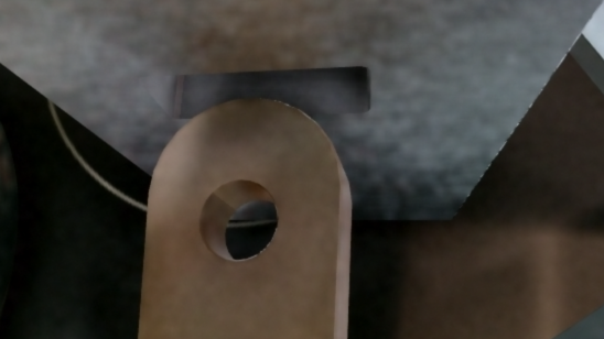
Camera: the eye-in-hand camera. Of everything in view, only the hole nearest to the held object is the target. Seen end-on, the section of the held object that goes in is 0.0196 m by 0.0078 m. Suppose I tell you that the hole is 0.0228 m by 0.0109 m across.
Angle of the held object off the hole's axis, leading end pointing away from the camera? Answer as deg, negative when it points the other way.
1
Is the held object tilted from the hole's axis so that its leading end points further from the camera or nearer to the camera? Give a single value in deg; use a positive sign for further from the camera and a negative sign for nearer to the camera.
1
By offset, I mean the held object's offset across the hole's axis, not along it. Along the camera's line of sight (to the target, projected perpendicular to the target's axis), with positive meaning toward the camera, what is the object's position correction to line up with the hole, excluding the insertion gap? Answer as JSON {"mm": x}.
{"mm": 2.6}
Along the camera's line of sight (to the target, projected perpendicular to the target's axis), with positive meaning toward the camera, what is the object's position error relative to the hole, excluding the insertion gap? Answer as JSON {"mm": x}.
{"mm": -2.6}
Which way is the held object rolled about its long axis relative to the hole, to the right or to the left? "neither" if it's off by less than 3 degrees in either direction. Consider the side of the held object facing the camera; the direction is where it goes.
left
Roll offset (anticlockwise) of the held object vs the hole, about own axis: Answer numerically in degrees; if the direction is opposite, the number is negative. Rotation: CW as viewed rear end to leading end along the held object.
5
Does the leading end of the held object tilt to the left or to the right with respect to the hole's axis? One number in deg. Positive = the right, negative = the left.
0
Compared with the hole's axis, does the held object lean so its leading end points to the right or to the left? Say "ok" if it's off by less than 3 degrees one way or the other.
ok
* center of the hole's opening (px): (259, 95)
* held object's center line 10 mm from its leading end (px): (250, 201)
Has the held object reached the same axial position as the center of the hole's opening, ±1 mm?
yes
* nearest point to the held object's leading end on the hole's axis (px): (258, 101)
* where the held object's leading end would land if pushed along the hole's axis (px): (255, 105)
